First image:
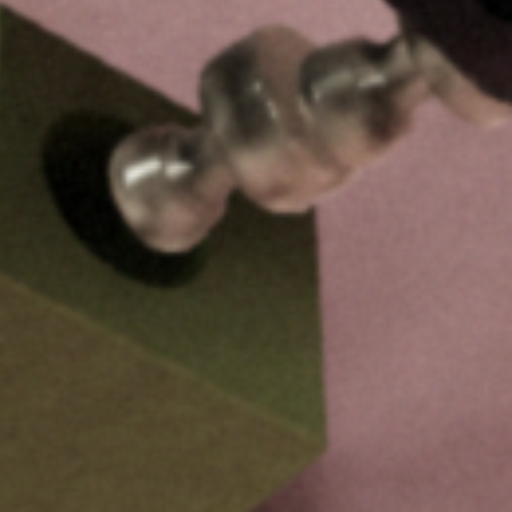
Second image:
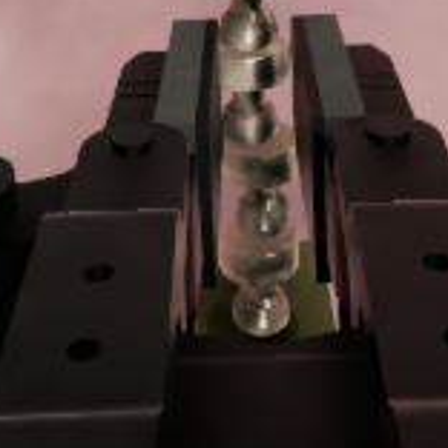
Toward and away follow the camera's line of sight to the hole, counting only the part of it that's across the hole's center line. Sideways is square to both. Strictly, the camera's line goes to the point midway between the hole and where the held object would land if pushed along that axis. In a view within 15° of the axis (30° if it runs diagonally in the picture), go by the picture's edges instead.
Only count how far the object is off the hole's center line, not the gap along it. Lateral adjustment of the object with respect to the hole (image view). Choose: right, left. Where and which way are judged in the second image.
Left

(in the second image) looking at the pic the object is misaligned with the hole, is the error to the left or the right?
to the right

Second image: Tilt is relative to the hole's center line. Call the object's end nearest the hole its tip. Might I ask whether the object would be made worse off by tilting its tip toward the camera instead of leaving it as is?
Yes

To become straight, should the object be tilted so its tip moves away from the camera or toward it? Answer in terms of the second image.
It should be tilted so its tip moves away from the camera.

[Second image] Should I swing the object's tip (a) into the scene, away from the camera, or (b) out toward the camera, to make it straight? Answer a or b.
a
